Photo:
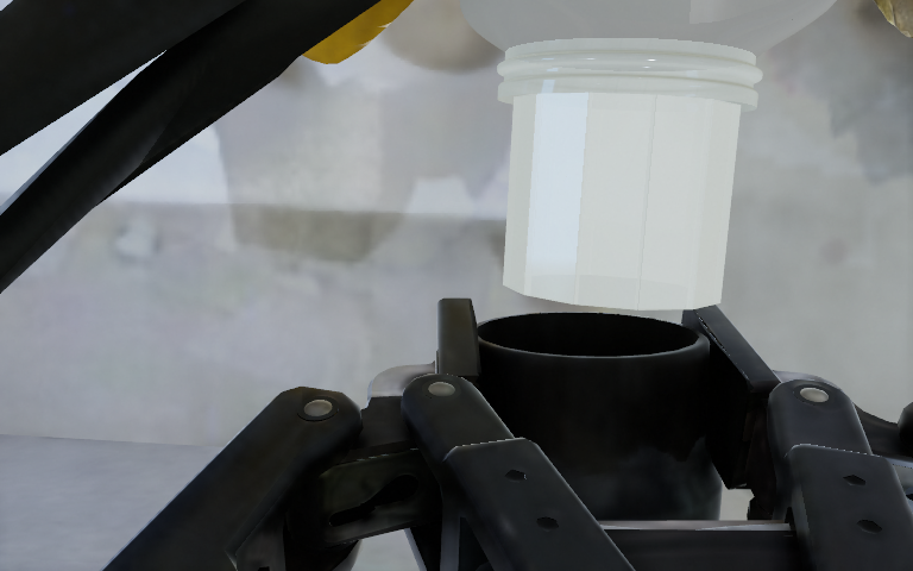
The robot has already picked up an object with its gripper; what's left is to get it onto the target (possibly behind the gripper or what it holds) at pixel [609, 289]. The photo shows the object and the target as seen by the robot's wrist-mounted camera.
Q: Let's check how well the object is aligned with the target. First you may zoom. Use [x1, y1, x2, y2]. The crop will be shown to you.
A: [420, 60, 890, 530]
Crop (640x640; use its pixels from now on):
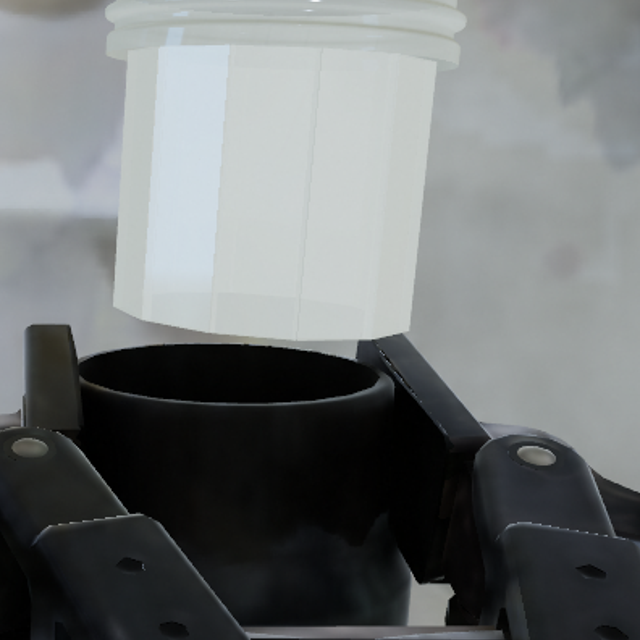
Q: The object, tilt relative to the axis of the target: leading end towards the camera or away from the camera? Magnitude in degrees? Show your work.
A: Leading end at [224, 369]
30 mm back along its center line: [220, 567]
If it were straight, that would be at [209, 565]
The difference has a component of 0.6 px towards the camera
At about 2.6 px/mm, that's 0.6 / 2.6 = 0.2 mm
Its tail end leans asin(0.2 / 30) = 0° that way
Answer: 0°
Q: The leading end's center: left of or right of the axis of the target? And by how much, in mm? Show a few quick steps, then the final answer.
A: Leading end at [224, 369], target at [258, 312]
Gap along the axis ≈ 8.5 mm
Pushed straight on, it lands at [228, 311]
Its miss has a component of 29.6 px left
Scale that way ≈ 7.11 px/mm
Offset = 29.6 / 7.11 = 4.2 mm
Answer: left, 4.2 mm
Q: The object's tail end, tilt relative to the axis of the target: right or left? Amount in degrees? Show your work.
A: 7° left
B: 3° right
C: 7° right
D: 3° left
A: Leading end at [224, 369]
30 mm back along its center line: [220, 567]
If it were straight, that would be at [209, 565]
The difference has a component of 11.9 px right
At about 6.83 px/mm, that's 11.9 / 6.83 = 1.7 mm
Its tail end leans asin(1.7 / 30) = 3° that way, so its leading end points left
Answer: B
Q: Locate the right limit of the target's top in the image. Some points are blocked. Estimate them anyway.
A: [408, 324]
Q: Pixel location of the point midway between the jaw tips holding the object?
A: [209, 377]
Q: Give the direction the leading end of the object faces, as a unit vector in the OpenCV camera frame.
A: [-0.01, -0.99, -0.14]
